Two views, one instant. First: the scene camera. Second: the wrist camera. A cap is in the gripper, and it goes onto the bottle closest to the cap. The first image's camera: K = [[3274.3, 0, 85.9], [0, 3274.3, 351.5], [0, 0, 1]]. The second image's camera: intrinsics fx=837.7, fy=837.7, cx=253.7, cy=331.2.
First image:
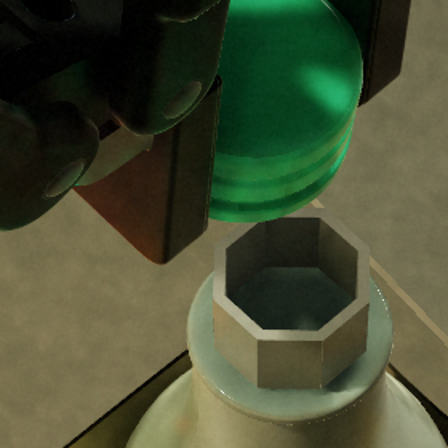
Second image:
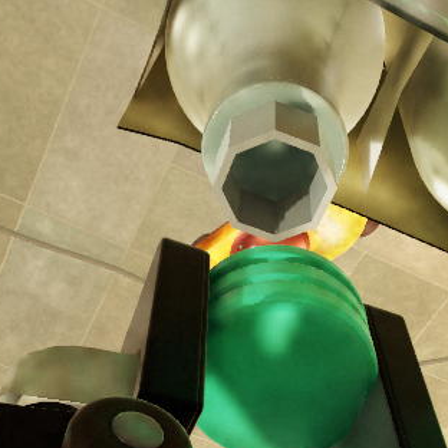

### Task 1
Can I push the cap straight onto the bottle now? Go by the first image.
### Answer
Not yet. Tilt the cap's tail end 5° to the left and 5° away from the viewer, pivoting on its leading end. Shift the cap 6.4 mm to the right and 2.8 mm toward the viewer. Then push it straight on.
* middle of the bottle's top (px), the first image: (292, 272)
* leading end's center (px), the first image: (238, 126)
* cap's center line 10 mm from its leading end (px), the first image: (246, 83)
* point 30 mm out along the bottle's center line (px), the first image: (295, 135)
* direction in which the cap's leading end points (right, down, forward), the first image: [-0.04, 0.42, 0.91]
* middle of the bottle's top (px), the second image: (274, 188)
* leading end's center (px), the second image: (274, 325)
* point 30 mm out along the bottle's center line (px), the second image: (274, 293)
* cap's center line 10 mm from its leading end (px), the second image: (277, 363)
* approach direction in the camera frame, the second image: [0.02, -0.61, 0.80]
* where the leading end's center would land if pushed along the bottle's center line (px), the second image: (274, 225)
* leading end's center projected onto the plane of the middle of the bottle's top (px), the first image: (239, 252)
